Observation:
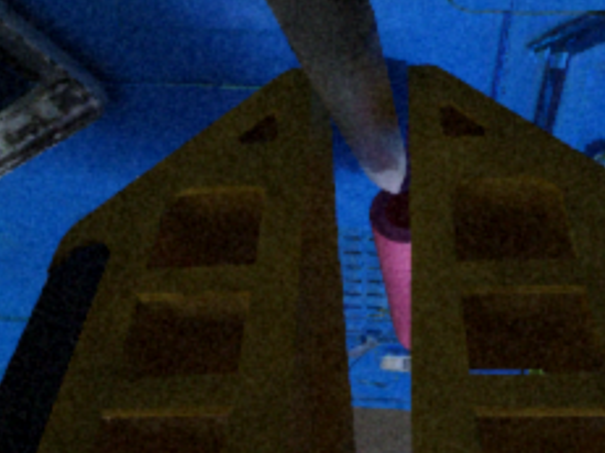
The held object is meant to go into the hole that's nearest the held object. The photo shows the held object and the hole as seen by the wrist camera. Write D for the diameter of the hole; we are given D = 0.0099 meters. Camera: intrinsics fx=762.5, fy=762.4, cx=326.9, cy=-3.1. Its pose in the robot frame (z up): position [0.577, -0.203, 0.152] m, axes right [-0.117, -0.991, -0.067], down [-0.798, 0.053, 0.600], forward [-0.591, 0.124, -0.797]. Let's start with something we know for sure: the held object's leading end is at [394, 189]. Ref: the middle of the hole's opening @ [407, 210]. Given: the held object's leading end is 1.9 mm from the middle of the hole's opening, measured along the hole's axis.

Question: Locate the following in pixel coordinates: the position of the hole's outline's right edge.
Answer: [430, 206]

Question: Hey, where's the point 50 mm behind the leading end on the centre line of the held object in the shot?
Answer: [379, 150]

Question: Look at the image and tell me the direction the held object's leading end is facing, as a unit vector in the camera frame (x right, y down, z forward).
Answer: [0.13, 0.36, 0.92]

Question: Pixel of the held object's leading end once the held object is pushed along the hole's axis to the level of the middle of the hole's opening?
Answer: [395, 194]

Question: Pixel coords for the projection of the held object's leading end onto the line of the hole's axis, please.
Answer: [406, 204]

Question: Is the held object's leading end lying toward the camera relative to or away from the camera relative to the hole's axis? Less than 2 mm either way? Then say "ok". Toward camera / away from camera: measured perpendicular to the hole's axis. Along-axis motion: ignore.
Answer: Away

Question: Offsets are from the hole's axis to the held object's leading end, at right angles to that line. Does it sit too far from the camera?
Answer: Yes.

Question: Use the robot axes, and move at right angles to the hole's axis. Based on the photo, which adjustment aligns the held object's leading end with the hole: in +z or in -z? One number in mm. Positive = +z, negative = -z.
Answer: 4.4

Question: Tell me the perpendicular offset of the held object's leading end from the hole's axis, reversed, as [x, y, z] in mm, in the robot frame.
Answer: [0.1, -2.6, 4.4]

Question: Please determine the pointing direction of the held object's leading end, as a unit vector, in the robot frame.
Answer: [-0.85, 0.00, -0.53]

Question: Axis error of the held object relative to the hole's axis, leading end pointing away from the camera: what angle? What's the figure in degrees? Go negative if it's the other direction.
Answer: 32.2

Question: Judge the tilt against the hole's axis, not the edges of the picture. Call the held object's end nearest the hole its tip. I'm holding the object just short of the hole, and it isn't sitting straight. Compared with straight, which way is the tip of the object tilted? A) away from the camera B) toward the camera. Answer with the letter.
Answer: A

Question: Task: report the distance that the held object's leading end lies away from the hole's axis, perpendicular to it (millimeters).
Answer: 5.1 mm
